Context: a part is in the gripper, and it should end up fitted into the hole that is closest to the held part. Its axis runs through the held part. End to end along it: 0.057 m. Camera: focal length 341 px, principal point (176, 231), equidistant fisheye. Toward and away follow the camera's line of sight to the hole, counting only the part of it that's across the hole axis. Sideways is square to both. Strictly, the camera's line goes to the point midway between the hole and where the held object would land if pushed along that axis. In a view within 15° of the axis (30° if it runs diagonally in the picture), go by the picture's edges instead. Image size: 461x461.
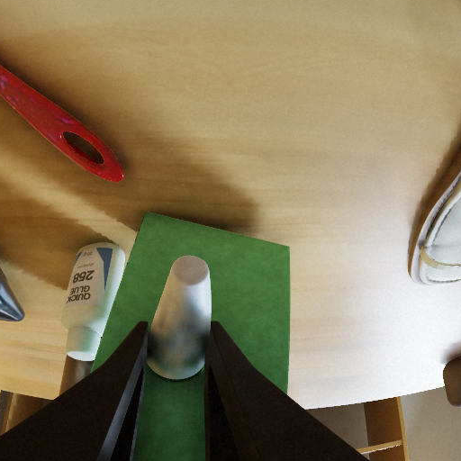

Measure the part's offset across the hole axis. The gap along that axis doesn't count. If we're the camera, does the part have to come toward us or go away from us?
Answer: away from us
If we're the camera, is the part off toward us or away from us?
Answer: toward us
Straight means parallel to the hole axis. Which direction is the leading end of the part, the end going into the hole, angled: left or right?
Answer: right
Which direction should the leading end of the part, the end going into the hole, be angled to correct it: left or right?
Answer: left
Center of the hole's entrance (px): (174, 349)
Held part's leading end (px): (175, 352)
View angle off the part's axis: 20 deg
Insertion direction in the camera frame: [-0.14, 0.64, 0.76]
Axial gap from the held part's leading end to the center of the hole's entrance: 9.7 mm
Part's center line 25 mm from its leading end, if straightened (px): (186, 325)
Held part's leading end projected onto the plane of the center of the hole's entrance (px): (172, 360)
